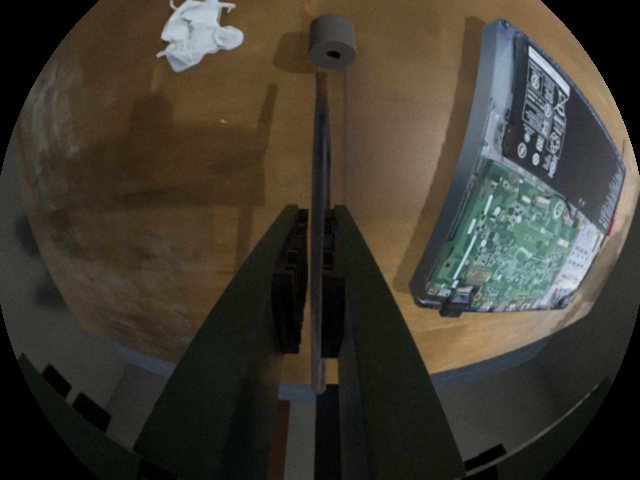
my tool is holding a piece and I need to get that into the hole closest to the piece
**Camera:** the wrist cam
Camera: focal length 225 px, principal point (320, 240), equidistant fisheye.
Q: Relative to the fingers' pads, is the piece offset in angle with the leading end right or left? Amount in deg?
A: 0 degrees

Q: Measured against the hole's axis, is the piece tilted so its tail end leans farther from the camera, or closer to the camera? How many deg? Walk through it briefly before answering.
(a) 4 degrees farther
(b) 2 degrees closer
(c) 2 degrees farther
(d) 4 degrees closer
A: If it were straight, the piece would be seen about 53° from end-on
It's seen about 57° from end-on
Its tail end leans 57 - 53 = 4° farther from the camera, so its leading end points closer to the camera
Final answer: a

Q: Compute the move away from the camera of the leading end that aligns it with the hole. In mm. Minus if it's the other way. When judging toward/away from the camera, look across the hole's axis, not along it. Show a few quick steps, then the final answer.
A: Leading end at (321, 74), hole at (332, 55)
Gap along the axis ≈ 14.0 mm
Pushed straight in, it lands at (321, 51)
Its miss has a component of 4.4 px closer to the camera
Scale that way ≈ 1.41 px/mm
Offset = 4.4 / 1.41 = 3.1 mm
Final answer: 3.1

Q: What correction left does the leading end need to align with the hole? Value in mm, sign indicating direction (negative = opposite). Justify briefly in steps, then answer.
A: Leading end at (321, 74), hole at (332, 55)
Gap along the axis ≈ 14.0 mm
Pushed straight in, it lands at (321, 51)
Its miss has a component of 11.0 px left
Scale that way ≈ 2.35 px/mm
Offset = 11.0 / 2.35 = 4.7 mm
Final answer: -4.7

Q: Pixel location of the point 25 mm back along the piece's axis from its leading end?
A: (320, 129)

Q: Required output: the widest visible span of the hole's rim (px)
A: 16

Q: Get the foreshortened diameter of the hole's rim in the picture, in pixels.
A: 10

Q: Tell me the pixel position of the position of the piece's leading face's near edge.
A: (321, 71)

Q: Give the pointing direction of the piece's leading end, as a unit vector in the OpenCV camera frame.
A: [0.01, -0.99, -0.16]
